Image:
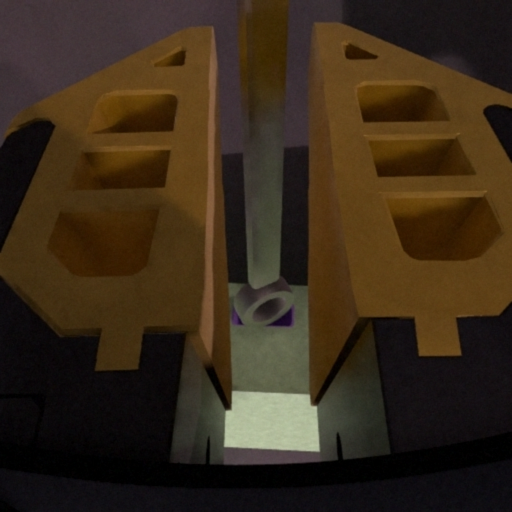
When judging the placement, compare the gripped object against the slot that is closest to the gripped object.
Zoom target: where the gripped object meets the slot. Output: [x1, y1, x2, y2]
[190, 190, 390, 390]
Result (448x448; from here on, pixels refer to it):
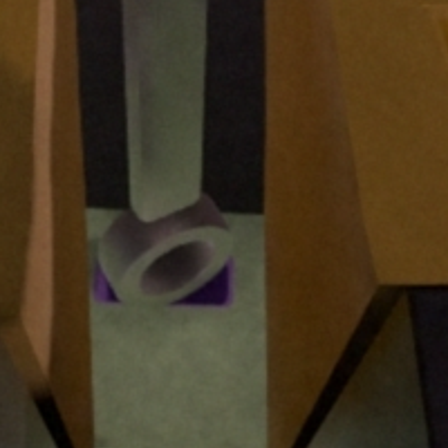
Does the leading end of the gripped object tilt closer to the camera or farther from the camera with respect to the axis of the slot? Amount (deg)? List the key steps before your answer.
If it were straight, the gripped object would be seen about 32° from end-on
It's seen about 31° from end-on
Its rear end leans 32 - 31 = 1° closer to the camera, so its leading end points farther from the camera
Answer: 1° farther
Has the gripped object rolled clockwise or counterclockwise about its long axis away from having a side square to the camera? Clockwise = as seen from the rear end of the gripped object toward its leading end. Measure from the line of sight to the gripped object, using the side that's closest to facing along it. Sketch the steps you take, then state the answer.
Across its leading end, its midline runs from (133, 296) to (197, 268)
Square to the camera, that would run from (129, 282) to (201, 282)
So it's rolled about 26° counterclockwise
Answer: Counterclockwise
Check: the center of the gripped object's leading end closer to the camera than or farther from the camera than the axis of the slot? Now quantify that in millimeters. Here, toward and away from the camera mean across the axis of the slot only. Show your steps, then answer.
Leading end at (165, 282), slot at (163, 278)
Gap along the axis ≈ 1.8 mm
Pushed straight in, it lands at (165, 289)
Its miss has a component of 11.1 px closer to the camera
Scale that way ≈ 6.51 px/mm
Offset = 11.1 / 6.51 = 1.7 mm
Answer: 1.7 mm closer
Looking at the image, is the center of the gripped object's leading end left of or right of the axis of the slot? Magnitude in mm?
0.2 mm right
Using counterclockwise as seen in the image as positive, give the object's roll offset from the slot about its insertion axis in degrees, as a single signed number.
29
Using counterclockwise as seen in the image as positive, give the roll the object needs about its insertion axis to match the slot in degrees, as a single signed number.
-29
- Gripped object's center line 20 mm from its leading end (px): (165, 195)
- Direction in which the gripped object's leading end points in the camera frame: [0.01, 0.60, 0.80]
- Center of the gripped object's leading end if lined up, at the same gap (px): (163, 271)
